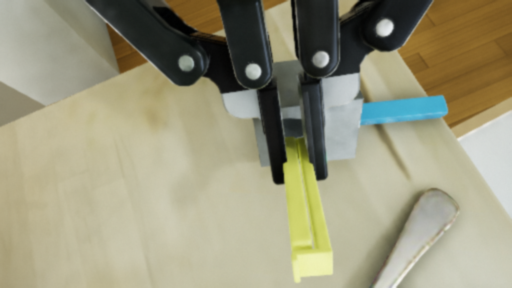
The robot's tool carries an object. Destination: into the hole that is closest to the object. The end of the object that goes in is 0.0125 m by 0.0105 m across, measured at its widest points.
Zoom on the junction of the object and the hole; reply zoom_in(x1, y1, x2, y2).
zoom_in(170, 50, 400, 280)
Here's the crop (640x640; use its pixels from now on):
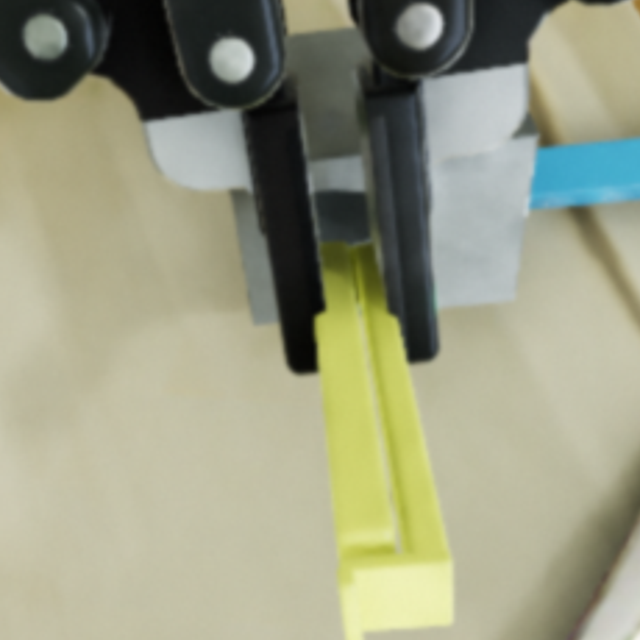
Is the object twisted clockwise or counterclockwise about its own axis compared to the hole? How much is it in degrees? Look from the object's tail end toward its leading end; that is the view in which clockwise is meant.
Counterclockwise, 1.5°
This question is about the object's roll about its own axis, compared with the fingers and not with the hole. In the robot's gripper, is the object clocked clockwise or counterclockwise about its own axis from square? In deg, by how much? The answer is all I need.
Clockwise, 0.9°
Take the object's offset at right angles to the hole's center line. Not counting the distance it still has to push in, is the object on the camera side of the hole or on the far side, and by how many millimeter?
On the camera side, 7 mm.
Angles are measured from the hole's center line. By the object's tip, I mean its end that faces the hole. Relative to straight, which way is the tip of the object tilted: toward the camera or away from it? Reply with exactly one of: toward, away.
away
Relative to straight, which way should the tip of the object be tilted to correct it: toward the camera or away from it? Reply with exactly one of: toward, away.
toward
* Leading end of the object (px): [346, 267]
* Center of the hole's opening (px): [336, 219]
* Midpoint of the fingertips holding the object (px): [355, 334]
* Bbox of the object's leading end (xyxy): [309, 235, 381, 302]
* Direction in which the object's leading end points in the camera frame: [0.01, -0.58, 0.81]
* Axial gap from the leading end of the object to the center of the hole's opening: 19 mm
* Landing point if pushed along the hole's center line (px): [334, 188]
